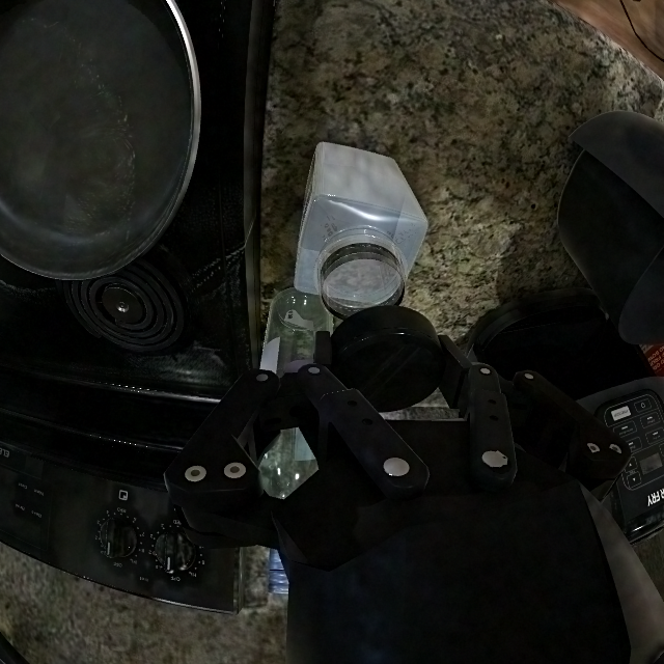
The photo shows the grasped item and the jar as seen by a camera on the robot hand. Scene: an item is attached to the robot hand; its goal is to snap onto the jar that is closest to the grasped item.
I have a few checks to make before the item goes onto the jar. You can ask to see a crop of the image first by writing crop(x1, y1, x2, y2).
crop(290, 200, 480, 390)
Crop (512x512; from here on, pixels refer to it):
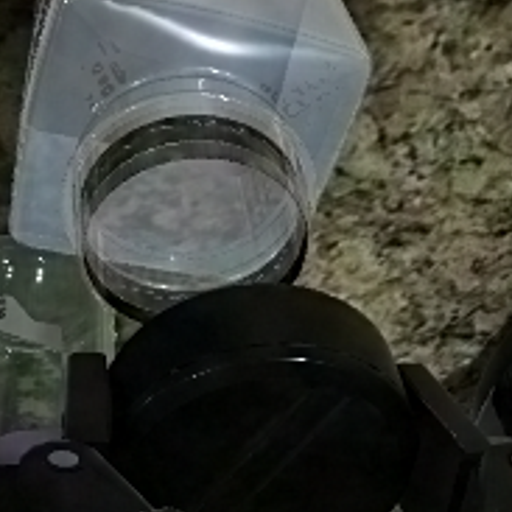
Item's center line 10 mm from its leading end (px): [256, 440]
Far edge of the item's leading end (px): [260, 496]
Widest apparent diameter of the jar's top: 239 px
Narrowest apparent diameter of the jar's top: 183 px
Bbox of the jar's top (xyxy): [76, 152, 314, 336]
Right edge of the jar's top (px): [315, 235]
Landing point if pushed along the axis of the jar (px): [230, 278]
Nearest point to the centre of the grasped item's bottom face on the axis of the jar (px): [211, 375]
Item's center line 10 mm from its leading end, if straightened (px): [256, 444]
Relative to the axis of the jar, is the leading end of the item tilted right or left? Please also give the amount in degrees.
1° left
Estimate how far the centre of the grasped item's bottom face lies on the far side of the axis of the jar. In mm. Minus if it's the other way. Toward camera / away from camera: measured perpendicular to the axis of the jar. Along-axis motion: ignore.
8.4
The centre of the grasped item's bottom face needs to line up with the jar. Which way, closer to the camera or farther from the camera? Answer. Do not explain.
Closer
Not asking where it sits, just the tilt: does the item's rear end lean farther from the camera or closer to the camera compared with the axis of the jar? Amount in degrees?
6° closer
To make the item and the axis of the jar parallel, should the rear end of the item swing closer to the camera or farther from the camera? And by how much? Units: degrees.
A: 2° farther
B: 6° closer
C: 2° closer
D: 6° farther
D
